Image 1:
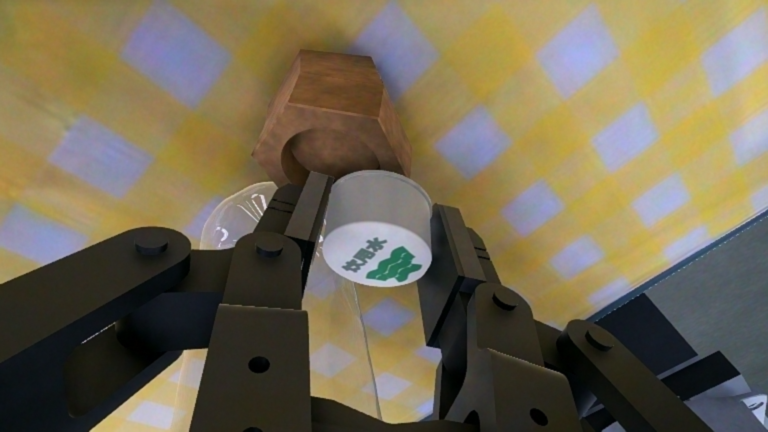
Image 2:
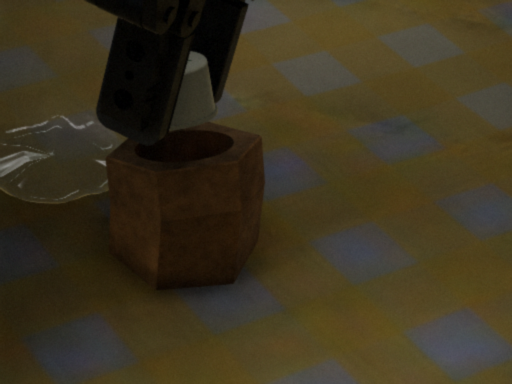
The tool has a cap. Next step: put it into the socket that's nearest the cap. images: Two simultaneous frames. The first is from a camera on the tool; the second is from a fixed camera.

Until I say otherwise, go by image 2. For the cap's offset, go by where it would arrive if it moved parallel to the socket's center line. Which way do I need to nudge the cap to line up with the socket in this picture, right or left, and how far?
Right, 4.2 mm

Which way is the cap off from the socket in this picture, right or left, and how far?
Left, 4.2 mm

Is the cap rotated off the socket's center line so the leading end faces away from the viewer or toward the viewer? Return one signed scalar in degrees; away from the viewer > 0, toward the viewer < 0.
-0.5

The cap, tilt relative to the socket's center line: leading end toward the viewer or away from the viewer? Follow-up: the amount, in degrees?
toward, 0.5°

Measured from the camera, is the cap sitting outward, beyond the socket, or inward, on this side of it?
Inward

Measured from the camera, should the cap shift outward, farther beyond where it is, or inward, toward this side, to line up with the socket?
Outward

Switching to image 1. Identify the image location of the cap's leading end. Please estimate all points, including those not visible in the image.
(379, 207)

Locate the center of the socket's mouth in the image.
(330, 168)

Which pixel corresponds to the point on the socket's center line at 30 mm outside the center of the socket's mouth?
(311, 242)

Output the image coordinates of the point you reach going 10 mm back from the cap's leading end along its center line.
(375, 234)

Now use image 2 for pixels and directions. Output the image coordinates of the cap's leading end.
(168, 116)

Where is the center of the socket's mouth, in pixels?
(184, 145)

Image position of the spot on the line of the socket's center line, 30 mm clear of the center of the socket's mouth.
(176, 56)

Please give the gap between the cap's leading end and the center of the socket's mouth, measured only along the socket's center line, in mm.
15.4 mm

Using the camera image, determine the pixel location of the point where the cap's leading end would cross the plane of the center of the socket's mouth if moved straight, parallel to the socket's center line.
(172, 163)

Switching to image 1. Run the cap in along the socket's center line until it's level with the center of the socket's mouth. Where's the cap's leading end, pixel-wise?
(383, 172)
